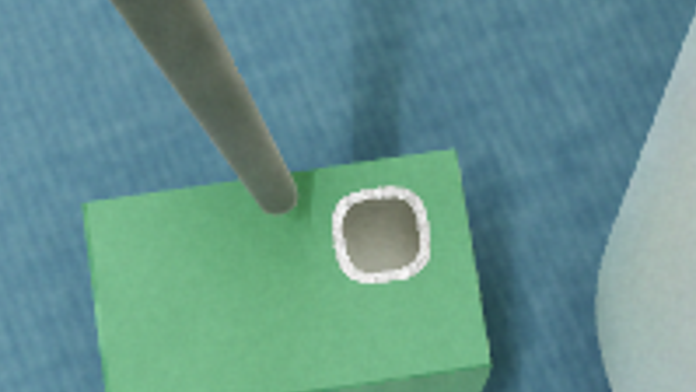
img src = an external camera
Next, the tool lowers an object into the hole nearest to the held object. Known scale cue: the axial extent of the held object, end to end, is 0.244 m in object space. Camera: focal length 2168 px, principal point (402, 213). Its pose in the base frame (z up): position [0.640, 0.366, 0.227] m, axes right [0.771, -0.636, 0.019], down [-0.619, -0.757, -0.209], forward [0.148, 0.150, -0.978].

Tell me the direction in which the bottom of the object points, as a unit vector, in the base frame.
[0.06, -0.12, -0.99]
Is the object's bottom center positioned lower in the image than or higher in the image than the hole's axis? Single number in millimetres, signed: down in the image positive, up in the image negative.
-2.0
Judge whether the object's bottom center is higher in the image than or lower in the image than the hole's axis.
higher
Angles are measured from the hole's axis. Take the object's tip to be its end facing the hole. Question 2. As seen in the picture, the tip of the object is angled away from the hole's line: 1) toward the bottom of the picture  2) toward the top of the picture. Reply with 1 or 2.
1
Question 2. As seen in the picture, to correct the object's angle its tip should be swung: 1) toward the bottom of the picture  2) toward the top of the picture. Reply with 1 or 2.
2
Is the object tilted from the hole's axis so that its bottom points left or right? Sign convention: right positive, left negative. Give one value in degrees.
+7
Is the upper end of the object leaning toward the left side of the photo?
Yes
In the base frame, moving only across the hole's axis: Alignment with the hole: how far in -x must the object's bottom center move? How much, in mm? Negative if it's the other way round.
-5.1
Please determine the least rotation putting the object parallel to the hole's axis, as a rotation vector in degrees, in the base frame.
[7, 4, 0]
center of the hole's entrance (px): (381, 234)
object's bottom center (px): (278, 197)
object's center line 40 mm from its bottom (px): (176, 26)
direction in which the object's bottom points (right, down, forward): [0.11, 0.26, 0.96]
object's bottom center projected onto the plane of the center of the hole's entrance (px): (280, 210)
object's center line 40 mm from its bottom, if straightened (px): (255, 59)
